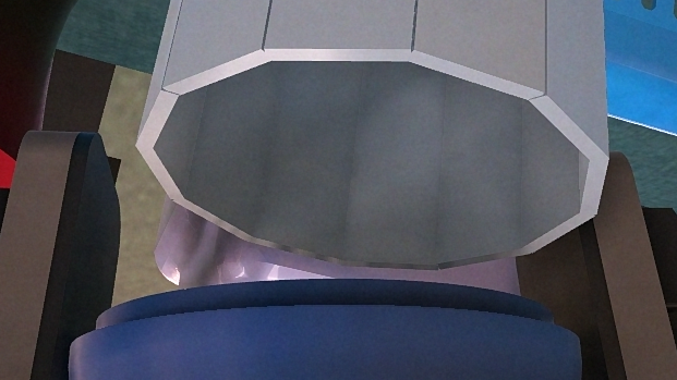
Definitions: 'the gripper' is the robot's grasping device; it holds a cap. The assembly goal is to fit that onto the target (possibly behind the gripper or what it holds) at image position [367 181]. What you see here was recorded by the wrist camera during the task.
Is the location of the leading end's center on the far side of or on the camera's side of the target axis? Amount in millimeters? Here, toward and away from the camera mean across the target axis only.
Far side, 14 mm

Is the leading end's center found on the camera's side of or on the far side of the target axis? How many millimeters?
Far side, 14 mm

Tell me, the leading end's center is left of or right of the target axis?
Left

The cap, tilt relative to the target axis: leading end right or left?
Left

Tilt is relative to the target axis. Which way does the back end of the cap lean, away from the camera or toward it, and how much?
Away from the camera, 8 degrees.
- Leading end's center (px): (325, 328)
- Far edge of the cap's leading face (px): (320, 361)
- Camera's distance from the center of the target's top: 7.9 cm
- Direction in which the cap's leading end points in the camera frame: [-0.01, -0.93, 0.36]
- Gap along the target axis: 9 mm
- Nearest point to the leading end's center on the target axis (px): (358, 277)
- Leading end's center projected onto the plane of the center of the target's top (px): (335, 244)
